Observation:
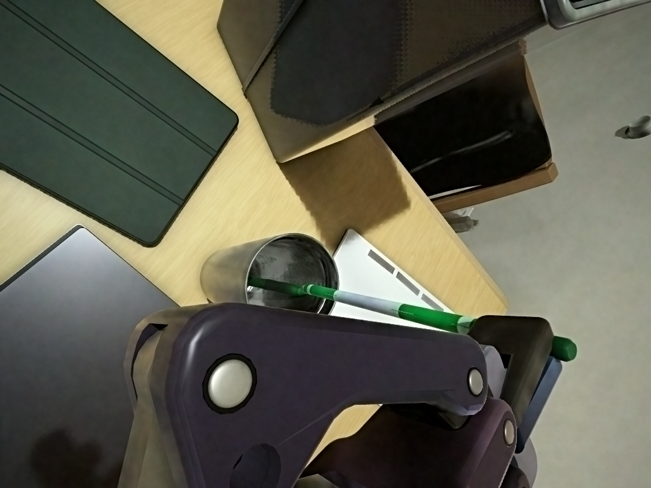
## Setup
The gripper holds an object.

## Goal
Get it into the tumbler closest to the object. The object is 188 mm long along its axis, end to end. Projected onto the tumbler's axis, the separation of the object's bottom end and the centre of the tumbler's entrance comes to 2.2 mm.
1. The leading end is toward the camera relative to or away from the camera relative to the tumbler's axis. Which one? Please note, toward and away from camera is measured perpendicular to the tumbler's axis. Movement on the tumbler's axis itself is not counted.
away
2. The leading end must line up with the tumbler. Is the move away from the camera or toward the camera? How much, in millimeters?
toward, 3.9 mm
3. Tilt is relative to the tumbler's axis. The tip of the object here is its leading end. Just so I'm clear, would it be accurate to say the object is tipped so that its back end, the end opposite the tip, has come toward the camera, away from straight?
Yes
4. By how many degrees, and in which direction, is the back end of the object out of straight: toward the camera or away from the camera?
3°, toward the camera
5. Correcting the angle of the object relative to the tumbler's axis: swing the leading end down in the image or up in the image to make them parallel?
down
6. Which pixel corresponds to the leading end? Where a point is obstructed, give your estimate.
(301, 287)
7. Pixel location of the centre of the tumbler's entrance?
(295, 285)
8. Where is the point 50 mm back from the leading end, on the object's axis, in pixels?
(333, 294)
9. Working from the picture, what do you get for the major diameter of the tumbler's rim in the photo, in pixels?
101 px
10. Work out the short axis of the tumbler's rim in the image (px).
89 px
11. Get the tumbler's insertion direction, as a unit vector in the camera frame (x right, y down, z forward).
[-0.51, 0.04, 0.86]
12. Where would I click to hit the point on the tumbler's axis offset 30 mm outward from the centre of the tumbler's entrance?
(314, 287)
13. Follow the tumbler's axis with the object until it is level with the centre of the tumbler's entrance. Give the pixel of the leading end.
(300, 287)
